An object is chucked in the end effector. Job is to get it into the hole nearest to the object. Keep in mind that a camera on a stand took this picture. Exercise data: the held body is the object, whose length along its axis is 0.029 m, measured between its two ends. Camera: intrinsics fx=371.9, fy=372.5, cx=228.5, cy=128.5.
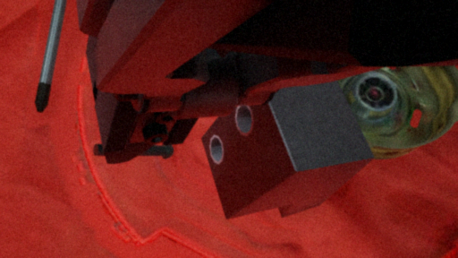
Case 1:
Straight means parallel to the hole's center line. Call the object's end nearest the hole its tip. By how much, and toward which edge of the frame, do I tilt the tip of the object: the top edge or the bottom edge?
6° toward the top edge
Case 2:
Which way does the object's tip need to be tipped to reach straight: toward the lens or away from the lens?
Toward the lens, by 13°.
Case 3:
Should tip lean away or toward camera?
toward
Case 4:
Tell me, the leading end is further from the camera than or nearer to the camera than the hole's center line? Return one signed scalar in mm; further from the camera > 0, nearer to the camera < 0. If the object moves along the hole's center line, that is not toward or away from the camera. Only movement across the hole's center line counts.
0
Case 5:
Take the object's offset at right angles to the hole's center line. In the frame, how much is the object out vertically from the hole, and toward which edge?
2 mm, toward the top edge
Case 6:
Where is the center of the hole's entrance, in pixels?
[216, 149]
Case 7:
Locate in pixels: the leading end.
[170, 150]
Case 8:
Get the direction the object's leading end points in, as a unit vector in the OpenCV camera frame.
[0.73, 0.05, 0.68]
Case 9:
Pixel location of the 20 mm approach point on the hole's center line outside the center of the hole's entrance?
[169, 155]
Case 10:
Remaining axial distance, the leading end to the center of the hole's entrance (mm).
19 mm
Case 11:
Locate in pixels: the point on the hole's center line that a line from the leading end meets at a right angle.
[171, 155]
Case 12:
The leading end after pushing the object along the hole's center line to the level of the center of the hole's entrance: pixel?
[215, 145]
